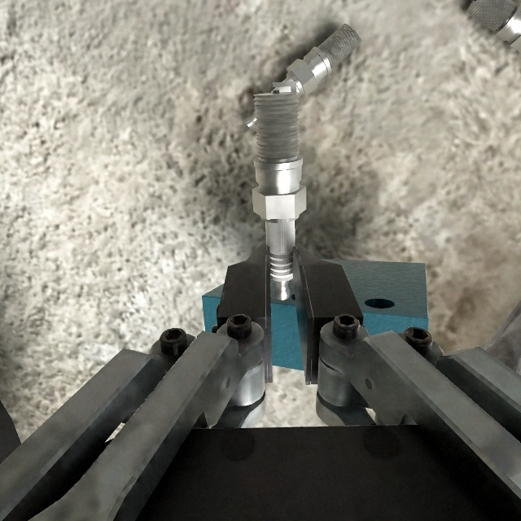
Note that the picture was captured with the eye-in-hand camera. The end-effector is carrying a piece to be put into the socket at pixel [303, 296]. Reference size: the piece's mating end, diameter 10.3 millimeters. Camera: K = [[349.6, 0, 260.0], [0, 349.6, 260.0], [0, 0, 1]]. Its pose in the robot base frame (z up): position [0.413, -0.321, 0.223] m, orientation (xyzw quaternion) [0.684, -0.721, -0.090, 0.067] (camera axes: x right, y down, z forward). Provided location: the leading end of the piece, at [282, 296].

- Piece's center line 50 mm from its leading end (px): [278, 170]
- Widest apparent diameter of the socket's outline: 27 px
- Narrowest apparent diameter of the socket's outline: 9 px
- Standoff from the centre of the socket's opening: 3 mm
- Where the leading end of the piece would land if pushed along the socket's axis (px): [282, 303]
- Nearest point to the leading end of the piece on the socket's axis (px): [303, 289]

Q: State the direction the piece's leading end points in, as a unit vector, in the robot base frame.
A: [-0.96, 0.00, -0.27]

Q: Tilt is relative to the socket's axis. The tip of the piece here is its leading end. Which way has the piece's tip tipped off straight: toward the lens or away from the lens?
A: Away from the lens, by 15°.

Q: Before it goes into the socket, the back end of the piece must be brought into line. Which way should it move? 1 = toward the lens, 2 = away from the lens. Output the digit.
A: 2

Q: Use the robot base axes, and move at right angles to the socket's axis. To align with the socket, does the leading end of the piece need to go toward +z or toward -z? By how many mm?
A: -z, 7 mm

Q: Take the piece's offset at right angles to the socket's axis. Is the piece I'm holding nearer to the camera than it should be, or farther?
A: It's nearer than it should be.

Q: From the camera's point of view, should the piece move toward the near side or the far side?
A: Toward the far side.

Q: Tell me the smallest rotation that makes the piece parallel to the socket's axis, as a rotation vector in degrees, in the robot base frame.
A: [0, 15, 0]

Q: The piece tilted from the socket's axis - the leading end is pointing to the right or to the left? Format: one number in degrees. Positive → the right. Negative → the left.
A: -1

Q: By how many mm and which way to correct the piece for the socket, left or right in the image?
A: 9 mm right

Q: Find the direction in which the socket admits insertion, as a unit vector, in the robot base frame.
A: [-1.00, 0.00, 0.00]
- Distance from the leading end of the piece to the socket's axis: 12 mm
